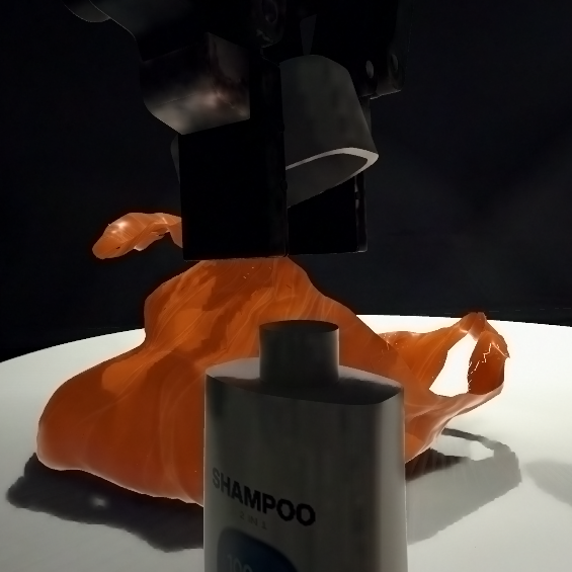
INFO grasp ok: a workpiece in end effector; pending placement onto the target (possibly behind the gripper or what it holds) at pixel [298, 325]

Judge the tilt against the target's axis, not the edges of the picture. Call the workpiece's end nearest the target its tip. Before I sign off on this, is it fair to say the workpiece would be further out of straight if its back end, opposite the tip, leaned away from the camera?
Yes

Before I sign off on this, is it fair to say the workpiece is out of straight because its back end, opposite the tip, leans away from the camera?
Yes

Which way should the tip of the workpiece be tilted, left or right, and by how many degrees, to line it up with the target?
Left, 17 degrees

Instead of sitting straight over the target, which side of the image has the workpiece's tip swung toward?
Right

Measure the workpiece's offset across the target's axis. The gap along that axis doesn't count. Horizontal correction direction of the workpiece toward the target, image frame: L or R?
R

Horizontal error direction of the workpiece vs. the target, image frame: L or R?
L
